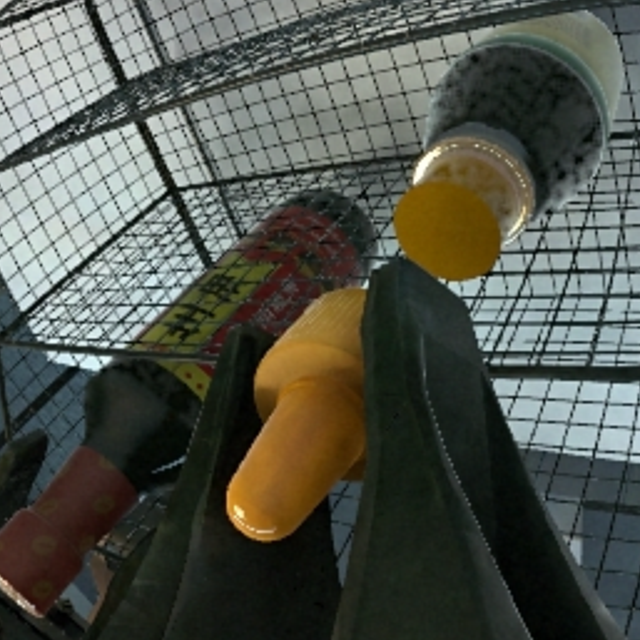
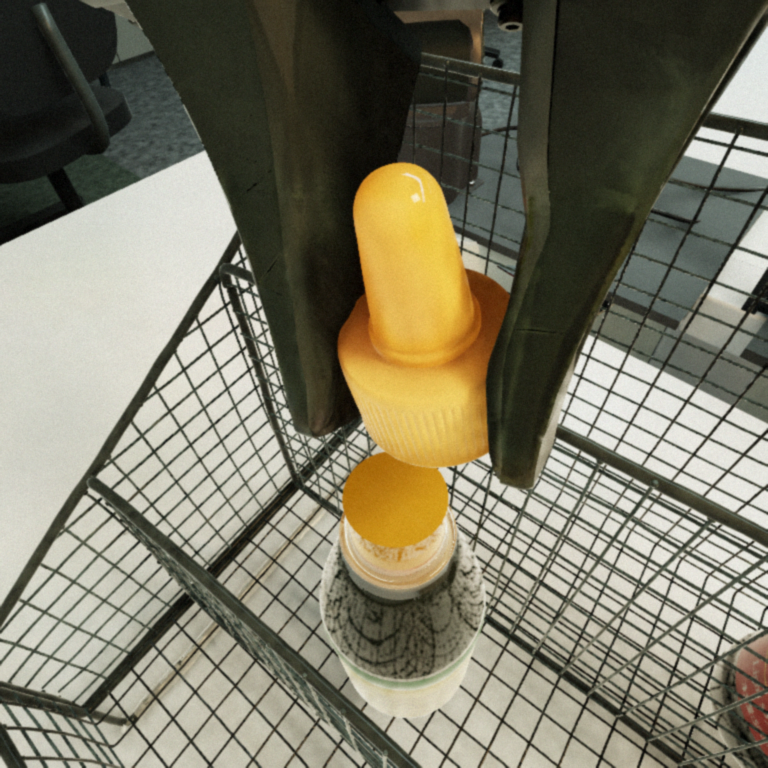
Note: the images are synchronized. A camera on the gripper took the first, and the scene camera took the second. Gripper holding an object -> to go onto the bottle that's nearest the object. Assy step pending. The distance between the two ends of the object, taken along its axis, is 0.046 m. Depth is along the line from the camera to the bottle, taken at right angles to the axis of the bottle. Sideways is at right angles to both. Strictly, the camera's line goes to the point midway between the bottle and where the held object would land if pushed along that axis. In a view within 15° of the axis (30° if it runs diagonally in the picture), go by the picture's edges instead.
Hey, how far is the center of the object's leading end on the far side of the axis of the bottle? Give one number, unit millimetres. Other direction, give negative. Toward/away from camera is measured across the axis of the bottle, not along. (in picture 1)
10
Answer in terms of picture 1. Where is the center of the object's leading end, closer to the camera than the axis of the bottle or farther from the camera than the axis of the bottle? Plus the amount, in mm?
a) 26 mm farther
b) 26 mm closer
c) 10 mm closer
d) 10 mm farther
d
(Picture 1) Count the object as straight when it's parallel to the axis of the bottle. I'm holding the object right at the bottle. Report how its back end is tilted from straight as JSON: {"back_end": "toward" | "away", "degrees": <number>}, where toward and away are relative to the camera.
{"back_end": "toward", "degrees": 10}
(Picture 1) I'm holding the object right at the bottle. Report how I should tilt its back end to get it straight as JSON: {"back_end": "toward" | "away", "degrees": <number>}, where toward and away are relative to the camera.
{"back_end": "away", "degrees": 10}
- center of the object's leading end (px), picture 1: [369, 359]
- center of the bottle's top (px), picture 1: [446, 233]
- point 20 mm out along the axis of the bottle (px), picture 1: [413, 282]
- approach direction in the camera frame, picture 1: [0.44, -0.58, 0.69]
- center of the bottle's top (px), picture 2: [395, 495]
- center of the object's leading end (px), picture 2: [440, 395]
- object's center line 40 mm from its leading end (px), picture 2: [400, 218]
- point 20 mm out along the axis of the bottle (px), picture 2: [391, 450]
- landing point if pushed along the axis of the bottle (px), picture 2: [435, 483]
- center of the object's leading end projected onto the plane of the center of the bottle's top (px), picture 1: [431, 266]
